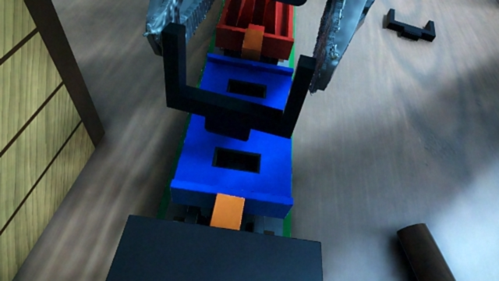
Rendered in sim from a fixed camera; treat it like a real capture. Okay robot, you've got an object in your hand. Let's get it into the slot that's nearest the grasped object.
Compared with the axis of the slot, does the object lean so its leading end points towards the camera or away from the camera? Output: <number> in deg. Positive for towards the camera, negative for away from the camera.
7
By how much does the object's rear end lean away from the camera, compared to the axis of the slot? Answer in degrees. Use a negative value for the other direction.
7
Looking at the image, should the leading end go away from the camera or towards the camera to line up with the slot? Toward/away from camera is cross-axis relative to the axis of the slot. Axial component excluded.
towards
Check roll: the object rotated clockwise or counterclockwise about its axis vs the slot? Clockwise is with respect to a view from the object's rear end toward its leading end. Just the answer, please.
clockwise
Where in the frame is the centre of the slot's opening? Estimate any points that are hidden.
[237, 159]
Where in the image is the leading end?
[228, 132]
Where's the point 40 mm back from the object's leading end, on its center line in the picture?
[238, 52]
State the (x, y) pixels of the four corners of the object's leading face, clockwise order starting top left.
[210, 121], [250, 132], [247, 143], [204, 132]
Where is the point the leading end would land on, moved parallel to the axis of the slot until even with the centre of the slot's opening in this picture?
[224, 155]
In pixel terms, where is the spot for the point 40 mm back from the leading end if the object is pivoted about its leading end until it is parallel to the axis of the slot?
[238, 60]
